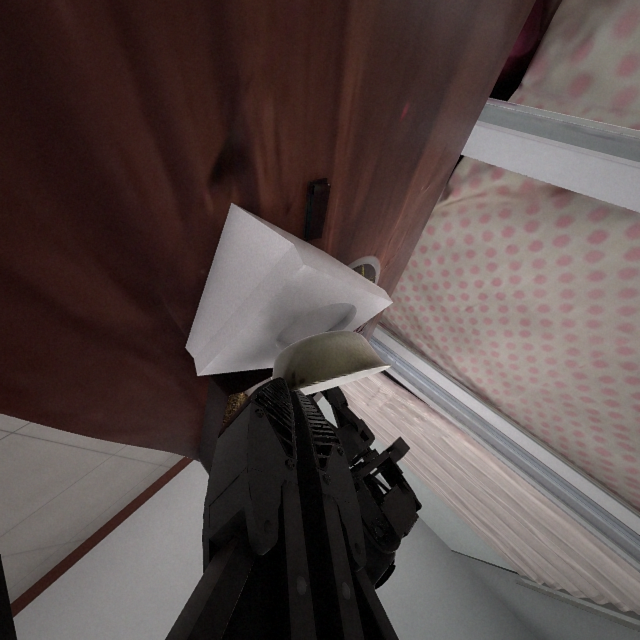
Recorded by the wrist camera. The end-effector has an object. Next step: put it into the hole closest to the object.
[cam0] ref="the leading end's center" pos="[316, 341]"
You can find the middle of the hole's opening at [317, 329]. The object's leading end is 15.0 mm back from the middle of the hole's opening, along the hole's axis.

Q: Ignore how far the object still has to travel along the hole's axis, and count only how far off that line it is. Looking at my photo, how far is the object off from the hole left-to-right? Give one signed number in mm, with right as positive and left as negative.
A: -6 mm
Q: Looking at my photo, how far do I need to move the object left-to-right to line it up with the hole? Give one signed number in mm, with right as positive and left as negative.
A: +6 mm
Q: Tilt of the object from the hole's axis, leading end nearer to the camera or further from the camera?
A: nearer
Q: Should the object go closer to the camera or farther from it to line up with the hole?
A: Farther
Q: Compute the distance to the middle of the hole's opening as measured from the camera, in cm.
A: 22.2 cm
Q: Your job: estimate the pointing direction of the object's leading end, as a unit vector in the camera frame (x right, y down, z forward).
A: [-0.27, -0.90, 0.34]
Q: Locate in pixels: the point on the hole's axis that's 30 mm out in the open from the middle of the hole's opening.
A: [330, 355]
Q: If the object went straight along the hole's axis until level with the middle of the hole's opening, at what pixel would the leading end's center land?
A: [310, 328]
